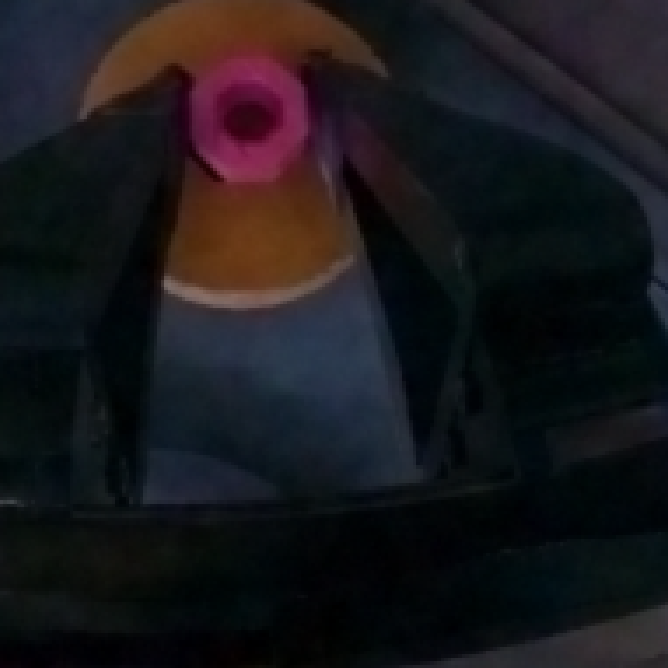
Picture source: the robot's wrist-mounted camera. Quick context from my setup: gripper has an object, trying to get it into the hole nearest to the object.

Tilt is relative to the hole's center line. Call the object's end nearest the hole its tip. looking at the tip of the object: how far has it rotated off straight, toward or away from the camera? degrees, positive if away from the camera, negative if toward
+7°
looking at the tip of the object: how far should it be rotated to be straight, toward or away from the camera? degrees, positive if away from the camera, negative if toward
-7°
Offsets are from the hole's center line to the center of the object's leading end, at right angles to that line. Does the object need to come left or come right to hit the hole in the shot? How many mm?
Left, 1.8 mm
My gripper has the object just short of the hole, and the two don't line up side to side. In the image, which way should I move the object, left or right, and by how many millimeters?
Left, 1.8 mm
